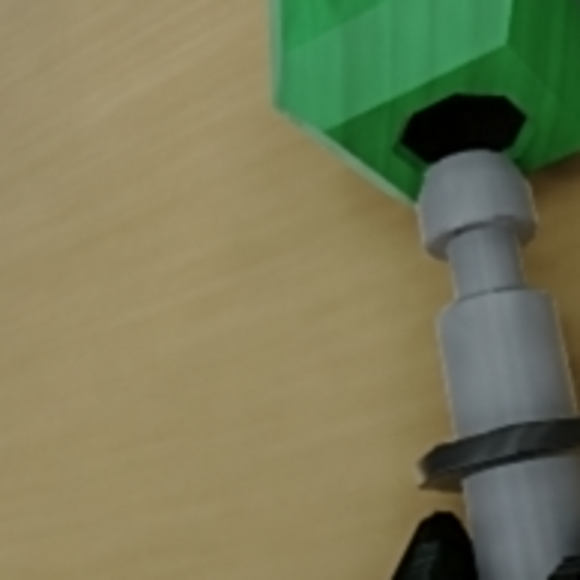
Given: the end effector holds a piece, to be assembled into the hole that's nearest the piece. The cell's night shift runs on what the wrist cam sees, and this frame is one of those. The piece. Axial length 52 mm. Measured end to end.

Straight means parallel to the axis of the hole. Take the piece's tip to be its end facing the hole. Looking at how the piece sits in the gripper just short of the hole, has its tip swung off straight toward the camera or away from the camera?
Its tip has swung 7° toward the camera.
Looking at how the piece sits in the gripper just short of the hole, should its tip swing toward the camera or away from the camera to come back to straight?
Its tip should swing 7° away from the camera.
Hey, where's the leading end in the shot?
[468, 168]
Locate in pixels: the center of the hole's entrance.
[463, 135]
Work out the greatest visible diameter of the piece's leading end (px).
99 px
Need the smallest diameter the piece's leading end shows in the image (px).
42 px
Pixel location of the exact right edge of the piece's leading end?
[516, 159]
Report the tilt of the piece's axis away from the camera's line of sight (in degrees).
65°
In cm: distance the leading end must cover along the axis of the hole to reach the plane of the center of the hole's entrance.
0.34 cm
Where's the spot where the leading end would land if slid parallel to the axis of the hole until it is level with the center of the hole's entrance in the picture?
[462, 136]
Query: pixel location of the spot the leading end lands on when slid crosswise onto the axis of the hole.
[469, 166]
